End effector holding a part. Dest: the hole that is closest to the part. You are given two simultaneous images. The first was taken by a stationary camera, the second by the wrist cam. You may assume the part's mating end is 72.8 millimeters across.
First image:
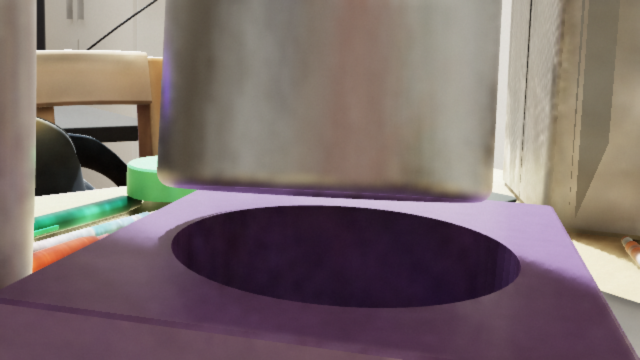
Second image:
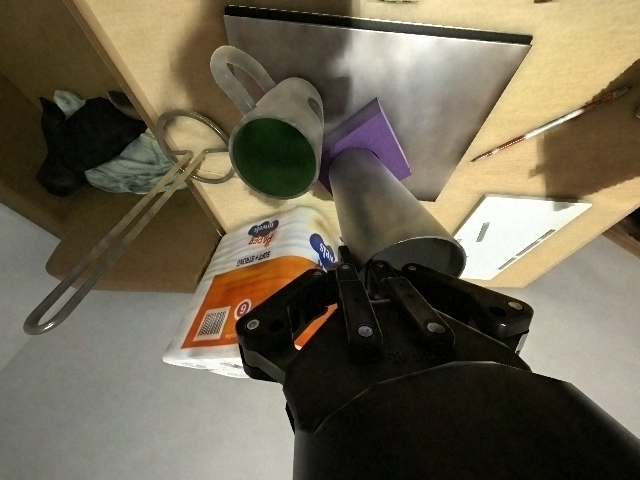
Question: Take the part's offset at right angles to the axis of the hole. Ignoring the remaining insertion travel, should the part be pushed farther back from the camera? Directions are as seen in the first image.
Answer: No.
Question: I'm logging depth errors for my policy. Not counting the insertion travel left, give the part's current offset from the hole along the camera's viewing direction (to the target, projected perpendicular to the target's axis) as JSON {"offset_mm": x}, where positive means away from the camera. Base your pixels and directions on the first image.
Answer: {"offset_mm": 1.6}
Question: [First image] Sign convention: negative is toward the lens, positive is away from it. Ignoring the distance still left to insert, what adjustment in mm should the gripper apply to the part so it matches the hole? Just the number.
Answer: -1.6
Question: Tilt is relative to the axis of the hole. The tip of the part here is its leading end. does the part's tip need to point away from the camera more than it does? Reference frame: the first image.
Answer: yes
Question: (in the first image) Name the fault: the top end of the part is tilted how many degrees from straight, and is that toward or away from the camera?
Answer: 13 degrees away from the camera
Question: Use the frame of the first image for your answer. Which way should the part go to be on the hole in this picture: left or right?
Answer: right
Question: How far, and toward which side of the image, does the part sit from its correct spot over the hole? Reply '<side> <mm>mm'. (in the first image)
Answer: left 5.3mm
